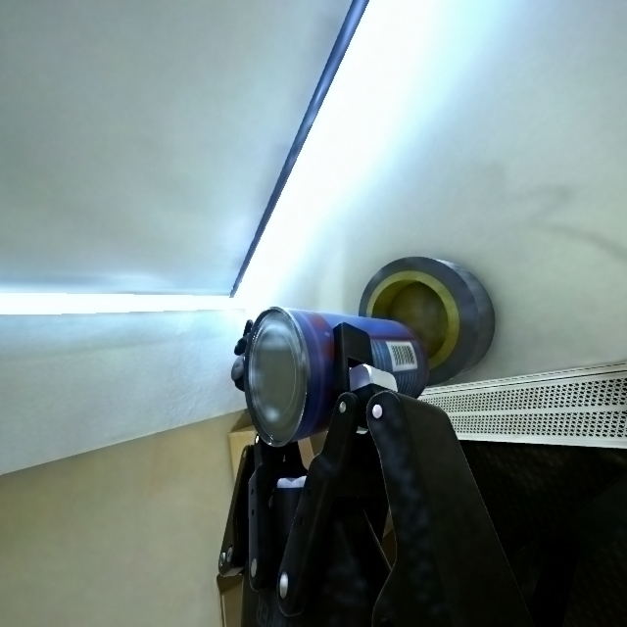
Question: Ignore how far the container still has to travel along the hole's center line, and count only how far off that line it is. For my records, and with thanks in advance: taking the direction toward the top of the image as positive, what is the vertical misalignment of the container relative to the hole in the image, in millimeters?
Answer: -33 mm

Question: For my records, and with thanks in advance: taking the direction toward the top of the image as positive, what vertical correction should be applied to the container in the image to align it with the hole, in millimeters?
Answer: +33 mm

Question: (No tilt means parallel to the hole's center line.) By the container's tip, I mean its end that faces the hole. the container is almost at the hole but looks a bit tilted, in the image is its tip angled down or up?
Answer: its tip is angled down.

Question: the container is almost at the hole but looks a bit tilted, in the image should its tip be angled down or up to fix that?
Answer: its tip should be angled up.

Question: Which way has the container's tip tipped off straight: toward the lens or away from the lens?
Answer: Away from the lens, by 5.4°.

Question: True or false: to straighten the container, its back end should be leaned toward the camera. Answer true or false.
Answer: false

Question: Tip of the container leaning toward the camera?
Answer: No
